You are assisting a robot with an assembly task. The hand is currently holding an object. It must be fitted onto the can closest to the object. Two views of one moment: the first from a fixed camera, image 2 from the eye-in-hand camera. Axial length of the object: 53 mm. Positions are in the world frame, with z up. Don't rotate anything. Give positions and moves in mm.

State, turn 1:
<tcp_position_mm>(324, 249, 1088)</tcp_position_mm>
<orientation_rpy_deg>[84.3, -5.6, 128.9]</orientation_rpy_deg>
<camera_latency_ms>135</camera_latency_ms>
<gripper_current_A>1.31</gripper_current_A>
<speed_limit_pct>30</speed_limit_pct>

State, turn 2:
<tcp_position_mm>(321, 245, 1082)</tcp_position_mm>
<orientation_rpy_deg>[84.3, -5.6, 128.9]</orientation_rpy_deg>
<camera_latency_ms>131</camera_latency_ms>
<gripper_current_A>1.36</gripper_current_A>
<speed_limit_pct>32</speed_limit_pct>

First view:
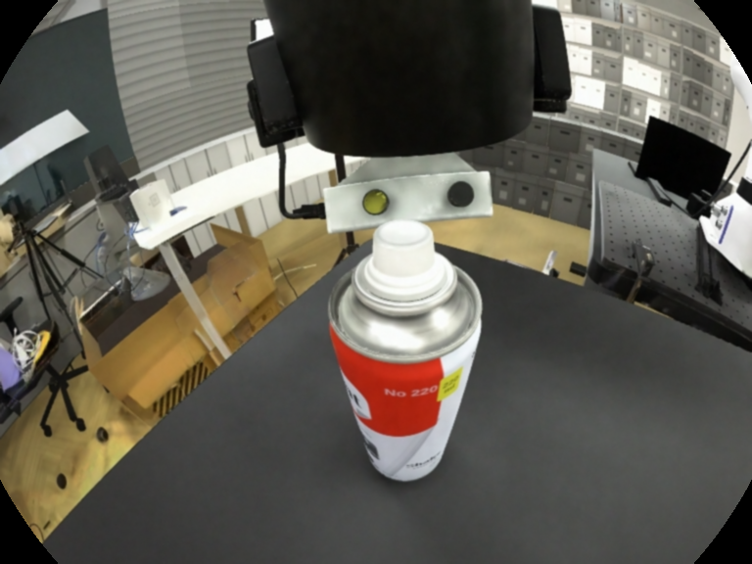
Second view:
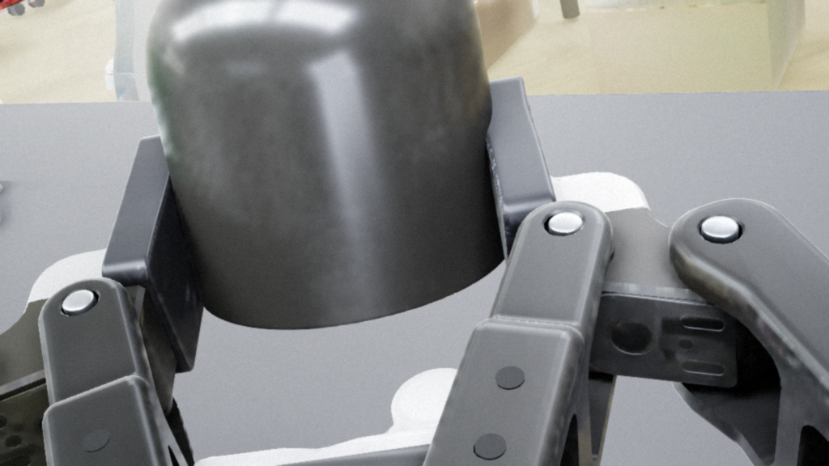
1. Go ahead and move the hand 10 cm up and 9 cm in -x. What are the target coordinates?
(231, 245, 1182)
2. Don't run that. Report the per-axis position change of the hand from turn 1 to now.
(-3, -4, -6)
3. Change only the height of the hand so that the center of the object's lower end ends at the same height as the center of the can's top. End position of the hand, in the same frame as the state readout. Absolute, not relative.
(321, 245, 1049)
